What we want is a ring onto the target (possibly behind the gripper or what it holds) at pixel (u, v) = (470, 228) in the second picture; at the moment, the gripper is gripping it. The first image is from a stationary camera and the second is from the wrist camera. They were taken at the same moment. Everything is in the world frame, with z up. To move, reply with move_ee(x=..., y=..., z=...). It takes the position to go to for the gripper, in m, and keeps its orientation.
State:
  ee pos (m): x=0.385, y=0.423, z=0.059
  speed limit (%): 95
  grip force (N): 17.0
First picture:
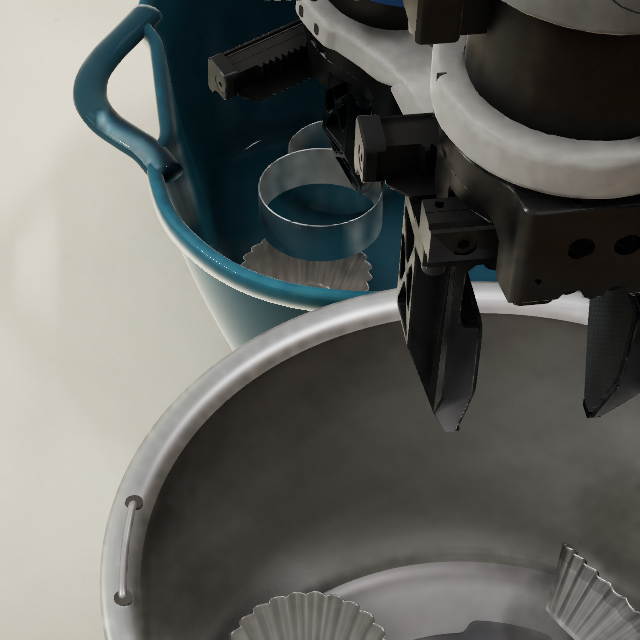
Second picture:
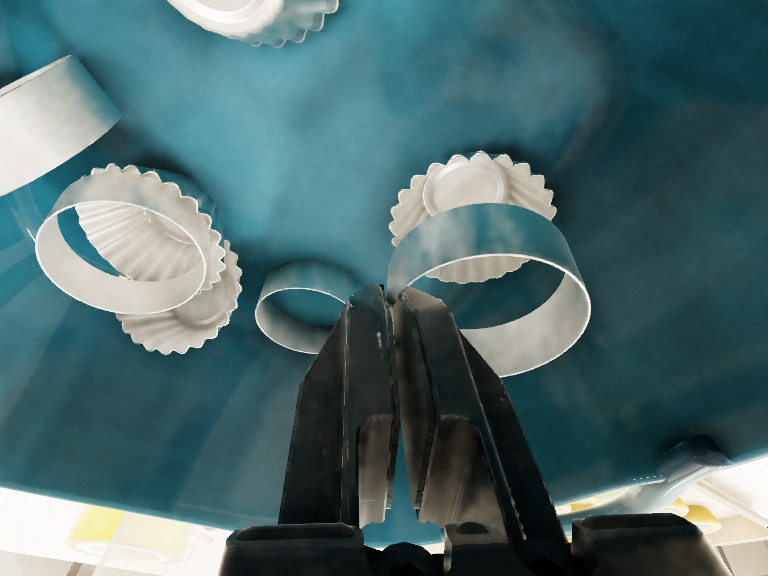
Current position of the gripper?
x=0.385, y=0.423, z=0.059
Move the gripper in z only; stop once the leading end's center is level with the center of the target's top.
move_ee(x=0.385, y=0.423, z=0.029)
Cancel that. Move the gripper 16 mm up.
move_ee(x=0.385, y=0.423, z=0.075)
